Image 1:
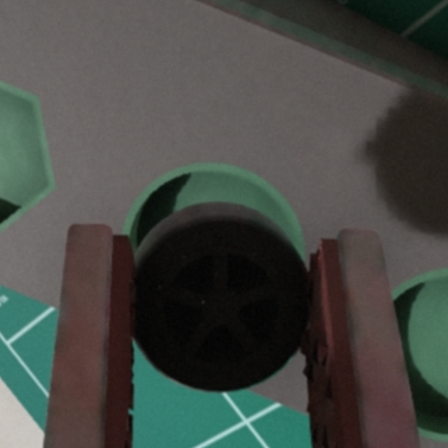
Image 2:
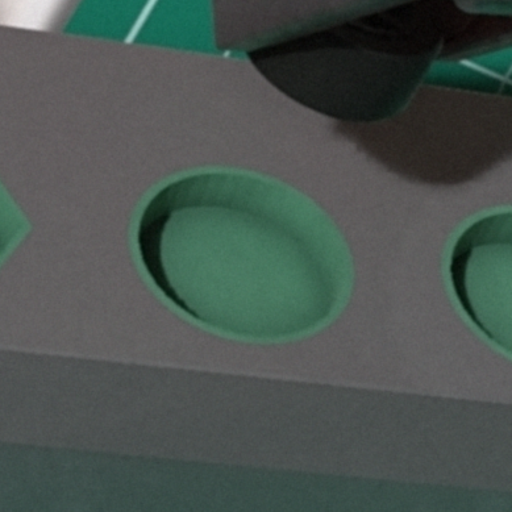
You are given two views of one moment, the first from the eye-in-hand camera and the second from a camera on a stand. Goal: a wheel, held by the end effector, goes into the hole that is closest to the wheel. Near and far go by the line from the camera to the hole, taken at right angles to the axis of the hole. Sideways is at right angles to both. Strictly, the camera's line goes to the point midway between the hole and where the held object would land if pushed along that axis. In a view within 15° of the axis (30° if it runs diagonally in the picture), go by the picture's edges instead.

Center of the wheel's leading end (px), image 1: [215, 285]
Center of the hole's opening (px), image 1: [211, 254]
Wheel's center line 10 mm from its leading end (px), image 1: [220, 305]
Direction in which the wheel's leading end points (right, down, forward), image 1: [-0.03, -0.25, 0.97]
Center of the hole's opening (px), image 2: [242, 252]
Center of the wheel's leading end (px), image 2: [322, 62]
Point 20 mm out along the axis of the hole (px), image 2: [282, 151]
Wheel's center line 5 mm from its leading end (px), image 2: [339, 31]
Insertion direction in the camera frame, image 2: [-0.26, 0.63, 0.73]
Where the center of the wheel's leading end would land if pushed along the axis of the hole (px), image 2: [258, 221]
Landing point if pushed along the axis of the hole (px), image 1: [240, 229]

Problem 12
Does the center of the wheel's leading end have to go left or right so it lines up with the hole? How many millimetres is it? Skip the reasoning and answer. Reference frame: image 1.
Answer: Left, 2.6 mm

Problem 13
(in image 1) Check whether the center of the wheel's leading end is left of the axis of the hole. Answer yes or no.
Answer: No

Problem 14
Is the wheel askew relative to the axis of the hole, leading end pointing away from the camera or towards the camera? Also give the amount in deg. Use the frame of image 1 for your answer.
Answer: Away, 7.3 degrees

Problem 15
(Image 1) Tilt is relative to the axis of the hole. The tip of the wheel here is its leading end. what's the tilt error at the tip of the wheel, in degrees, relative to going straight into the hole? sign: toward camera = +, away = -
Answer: -7.3°

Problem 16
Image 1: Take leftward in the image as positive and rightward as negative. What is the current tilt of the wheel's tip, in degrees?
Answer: 8.9°

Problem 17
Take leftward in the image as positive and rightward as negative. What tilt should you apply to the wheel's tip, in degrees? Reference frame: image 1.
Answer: -8.9°

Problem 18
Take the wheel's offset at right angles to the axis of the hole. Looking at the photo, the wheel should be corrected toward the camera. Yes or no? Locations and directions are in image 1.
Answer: No

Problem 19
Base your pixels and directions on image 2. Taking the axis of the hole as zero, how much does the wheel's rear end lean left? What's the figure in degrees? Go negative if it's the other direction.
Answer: -6.2

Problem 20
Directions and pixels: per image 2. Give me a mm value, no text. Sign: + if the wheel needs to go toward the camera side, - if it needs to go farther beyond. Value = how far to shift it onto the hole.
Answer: 6.6

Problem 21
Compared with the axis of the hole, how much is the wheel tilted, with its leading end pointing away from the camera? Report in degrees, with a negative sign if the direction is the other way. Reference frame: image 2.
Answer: -9.7

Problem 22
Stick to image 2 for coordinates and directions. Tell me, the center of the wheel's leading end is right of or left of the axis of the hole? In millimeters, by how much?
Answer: Right, 0.5 mm

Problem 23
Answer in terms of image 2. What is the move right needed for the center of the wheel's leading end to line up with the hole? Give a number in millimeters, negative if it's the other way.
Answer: -0.5
